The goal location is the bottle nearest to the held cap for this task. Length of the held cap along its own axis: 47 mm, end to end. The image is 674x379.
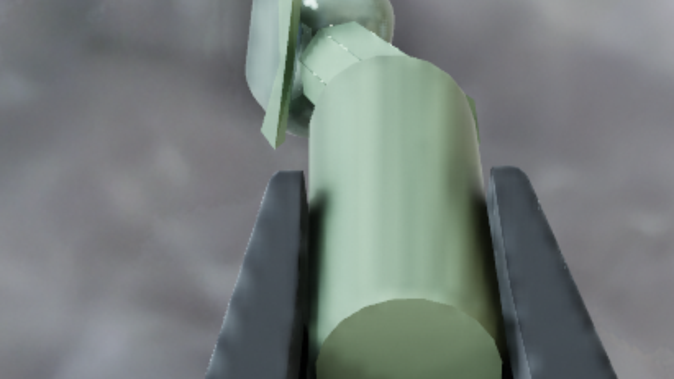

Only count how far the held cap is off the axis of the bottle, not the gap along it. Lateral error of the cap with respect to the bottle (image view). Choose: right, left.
Left

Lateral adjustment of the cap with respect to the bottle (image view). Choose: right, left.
Right

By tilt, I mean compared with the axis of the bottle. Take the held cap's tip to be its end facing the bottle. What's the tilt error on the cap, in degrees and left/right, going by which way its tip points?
14° right

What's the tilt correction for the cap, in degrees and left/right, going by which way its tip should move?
14° left

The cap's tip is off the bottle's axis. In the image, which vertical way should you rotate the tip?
Down

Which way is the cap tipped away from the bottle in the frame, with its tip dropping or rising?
rising

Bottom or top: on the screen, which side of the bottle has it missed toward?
top

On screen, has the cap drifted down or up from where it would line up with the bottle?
Up

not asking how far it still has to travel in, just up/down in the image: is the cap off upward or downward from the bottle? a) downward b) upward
b
